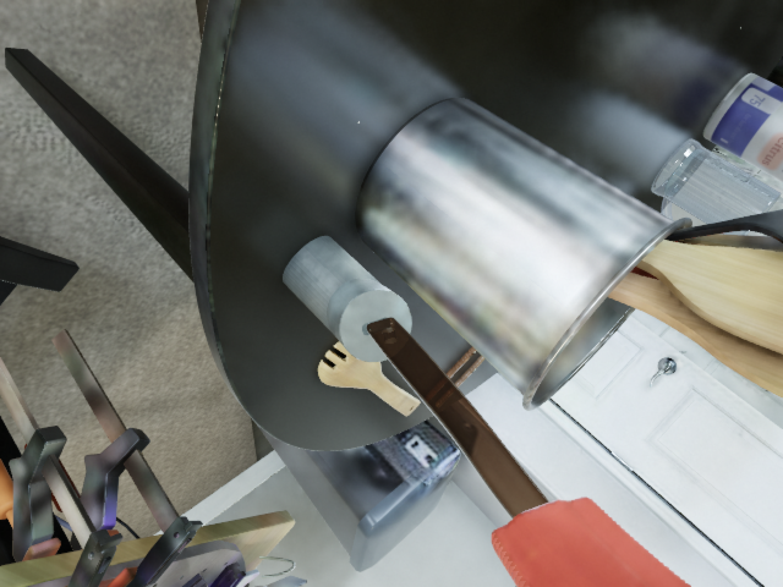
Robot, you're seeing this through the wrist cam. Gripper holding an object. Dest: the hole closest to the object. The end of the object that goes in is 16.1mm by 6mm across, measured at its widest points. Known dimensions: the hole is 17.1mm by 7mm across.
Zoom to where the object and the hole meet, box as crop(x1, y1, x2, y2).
crop(320, 250, 450, 380)
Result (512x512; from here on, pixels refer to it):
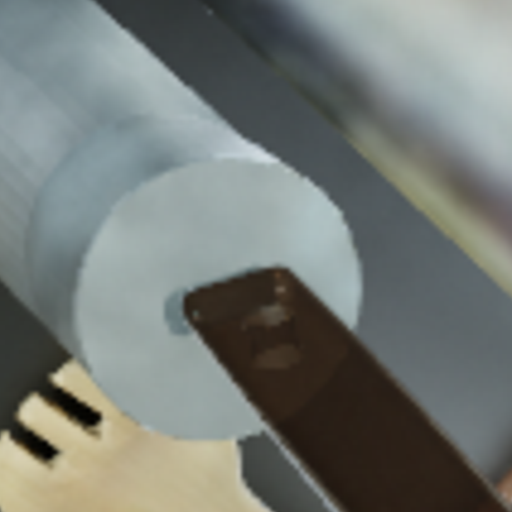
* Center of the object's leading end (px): (234, 292)
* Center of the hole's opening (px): (221, 300)
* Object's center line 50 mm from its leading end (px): (345, 419)
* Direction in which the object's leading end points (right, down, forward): [-0.27, -0.25, 0.93]
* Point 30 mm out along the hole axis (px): (288, 360)
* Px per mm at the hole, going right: 6.8
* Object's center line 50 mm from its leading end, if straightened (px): (362, 401)
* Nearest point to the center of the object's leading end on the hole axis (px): (245, 322)
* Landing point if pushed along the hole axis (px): (210, 271)
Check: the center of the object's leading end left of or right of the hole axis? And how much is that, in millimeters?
Left, 1.6 mm
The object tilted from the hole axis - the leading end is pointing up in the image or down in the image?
Up
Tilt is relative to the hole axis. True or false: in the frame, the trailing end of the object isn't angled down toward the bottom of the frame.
False
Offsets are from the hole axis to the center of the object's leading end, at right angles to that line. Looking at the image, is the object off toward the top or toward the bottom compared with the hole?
It's off toward the top of the image.
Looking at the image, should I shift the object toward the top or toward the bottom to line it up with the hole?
Shift it toward the bottom of the image.
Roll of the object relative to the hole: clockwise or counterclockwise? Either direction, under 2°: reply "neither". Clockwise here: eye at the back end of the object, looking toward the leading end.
neither
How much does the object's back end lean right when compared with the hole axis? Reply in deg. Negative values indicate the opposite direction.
-2
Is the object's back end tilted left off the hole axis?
Yes
